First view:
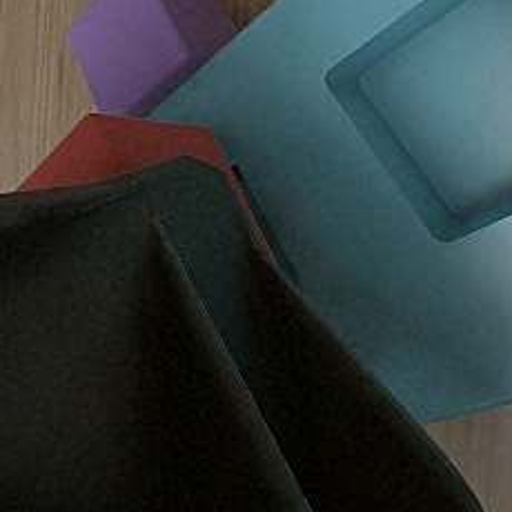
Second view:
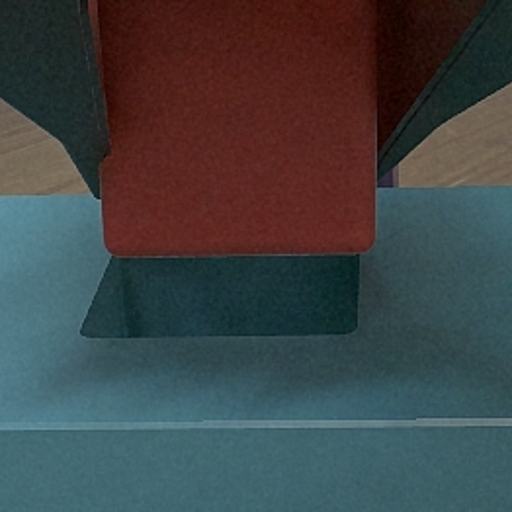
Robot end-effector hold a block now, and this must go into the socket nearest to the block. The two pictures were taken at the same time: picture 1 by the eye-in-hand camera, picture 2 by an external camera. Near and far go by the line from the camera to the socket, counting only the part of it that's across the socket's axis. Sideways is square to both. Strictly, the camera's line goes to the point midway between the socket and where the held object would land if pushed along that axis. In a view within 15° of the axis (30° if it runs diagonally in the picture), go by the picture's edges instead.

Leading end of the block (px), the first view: (192, 231)
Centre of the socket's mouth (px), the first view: (210, 252)
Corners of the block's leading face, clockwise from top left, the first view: (123, 200), (211, 124), (287, 276), (171, 342)
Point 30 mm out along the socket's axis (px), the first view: (133, 288)
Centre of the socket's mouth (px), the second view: (228, 281)
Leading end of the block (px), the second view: (245, 229)
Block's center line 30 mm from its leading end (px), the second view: (239, 41)
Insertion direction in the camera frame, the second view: [0.04, 0.89, 0.46]
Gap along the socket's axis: 6.4 mm
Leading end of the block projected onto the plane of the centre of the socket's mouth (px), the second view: (247, 265)
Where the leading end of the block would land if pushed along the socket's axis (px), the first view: (206, 226)

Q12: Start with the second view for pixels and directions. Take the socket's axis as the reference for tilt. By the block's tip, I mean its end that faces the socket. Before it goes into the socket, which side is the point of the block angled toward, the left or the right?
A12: It's angled toward the left.

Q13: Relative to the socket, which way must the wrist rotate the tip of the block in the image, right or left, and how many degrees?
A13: Right, 2 degrees

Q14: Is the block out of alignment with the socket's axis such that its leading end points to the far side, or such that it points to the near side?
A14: Near side

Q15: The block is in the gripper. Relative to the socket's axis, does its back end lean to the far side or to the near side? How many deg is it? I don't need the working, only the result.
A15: Far side, 8°

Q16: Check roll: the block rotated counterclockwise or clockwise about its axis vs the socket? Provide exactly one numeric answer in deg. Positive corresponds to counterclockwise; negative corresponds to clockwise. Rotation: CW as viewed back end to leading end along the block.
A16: 2

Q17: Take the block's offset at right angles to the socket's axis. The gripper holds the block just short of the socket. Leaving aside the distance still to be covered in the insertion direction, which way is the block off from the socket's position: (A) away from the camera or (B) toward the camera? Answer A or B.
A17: A

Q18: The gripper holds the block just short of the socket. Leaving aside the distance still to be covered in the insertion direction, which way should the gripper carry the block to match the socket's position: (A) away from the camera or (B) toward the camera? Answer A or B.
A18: B
